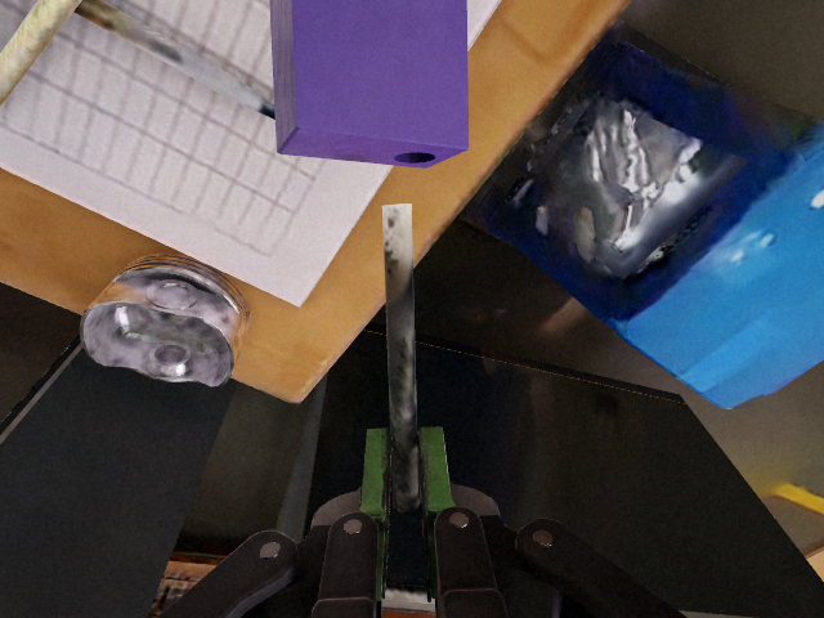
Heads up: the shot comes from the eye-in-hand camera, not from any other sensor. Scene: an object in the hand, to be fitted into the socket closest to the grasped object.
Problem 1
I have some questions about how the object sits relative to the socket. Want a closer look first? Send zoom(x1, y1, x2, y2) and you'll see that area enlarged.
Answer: zoom(270, 90, 510, 330)
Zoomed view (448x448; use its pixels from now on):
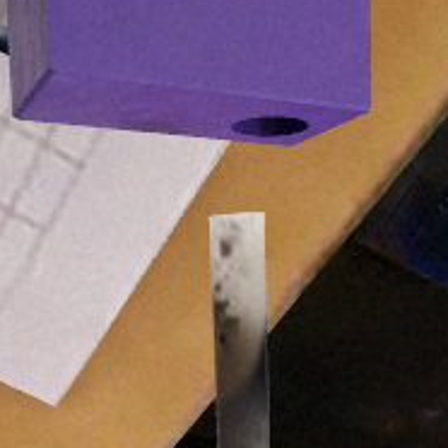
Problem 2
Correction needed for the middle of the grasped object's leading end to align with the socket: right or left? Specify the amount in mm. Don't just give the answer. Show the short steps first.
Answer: Leading end at (236, 213), socket at (270, 126)
Gap along the axis ≈ 14.1 mm
Pushed straight in, it lands at (234, 124)
Its miss has a component of 36.0 px left
Scale that way ≈ 6.17 px/mm
Offset = 36.0 / 6.17 = 5.8 mm
Answer: Right, 5.8 mm
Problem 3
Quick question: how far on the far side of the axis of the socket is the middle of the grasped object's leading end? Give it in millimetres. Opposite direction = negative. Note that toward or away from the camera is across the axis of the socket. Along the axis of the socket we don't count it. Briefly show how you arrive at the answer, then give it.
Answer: Leading end at (236, 213), socket at (270, 126)
Gap along the axis ≈ 14.1 mm
Pushed straight in, it lands at (234, 124)
Its miss has a component of 3.3 px toward the camera
Scale that way ≈ 1.59 px/mm
Offset = 3.3 / 1.59 = 2.1 mm
Answer: -2.1
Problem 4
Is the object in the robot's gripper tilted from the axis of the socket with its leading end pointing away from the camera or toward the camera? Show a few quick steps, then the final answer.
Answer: If it were straight, the object would be seen about 81° from end-on
It's seen about 87° from end-on
Its rear end leans 87 - 81 = 6° away from the camera, so its leading end points toward the camera
Answer: Toward
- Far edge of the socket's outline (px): (269, 136)
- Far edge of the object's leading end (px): (237, 215)
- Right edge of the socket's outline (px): (309, 126)
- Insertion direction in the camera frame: [-0.02, -1.00, -0.08]
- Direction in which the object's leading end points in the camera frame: [-0.03, -0.98, -0.17]
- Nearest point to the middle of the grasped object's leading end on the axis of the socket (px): (272, 214)
